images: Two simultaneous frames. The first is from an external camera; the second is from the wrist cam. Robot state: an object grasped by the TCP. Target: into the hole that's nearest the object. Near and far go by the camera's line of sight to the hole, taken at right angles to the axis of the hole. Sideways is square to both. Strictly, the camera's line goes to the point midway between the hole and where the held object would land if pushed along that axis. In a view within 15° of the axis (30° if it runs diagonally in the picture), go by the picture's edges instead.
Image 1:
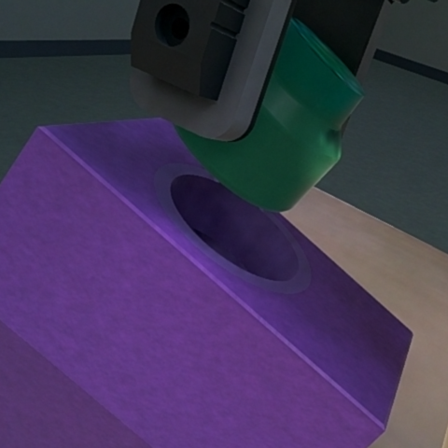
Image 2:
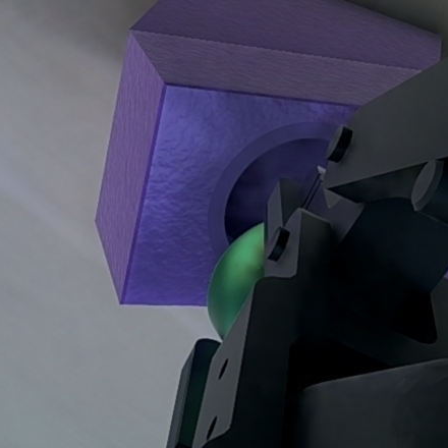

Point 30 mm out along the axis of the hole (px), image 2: (354,281)
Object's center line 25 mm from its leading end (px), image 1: (317,68)
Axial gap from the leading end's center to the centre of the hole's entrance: 15.1 mm
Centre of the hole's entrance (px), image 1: (238,226)
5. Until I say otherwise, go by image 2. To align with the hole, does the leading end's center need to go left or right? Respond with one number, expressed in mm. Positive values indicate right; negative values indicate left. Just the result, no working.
12.5
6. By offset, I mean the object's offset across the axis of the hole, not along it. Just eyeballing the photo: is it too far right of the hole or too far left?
It's too far left.
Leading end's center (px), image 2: (277,282)
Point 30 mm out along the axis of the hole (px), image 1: (320,126)
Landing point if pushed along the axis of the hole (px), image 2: (255,245)
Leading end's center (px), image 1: (233,156)
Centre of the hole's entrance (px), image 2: (299,210)
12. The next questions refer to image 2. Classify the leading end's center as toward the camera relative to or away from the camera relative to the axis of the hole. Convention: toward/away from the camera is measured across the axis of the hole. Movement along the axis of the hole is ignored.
Away
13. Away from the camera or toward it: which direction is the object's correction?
Toward the camera.
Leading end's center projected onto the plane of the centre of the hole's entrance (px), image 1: (192,209)
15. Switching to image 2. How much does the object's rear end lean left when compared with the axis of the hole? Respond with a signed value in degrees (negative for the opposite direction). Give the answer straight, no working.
-3.4
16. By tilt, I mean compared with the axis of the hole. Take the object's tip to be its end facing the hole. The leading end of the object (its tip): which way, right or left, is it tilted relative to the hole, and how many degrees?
Left, 3.4°
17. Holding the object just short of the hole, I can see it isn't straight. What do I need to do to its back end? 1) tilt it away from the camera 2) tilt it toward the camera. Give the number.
2
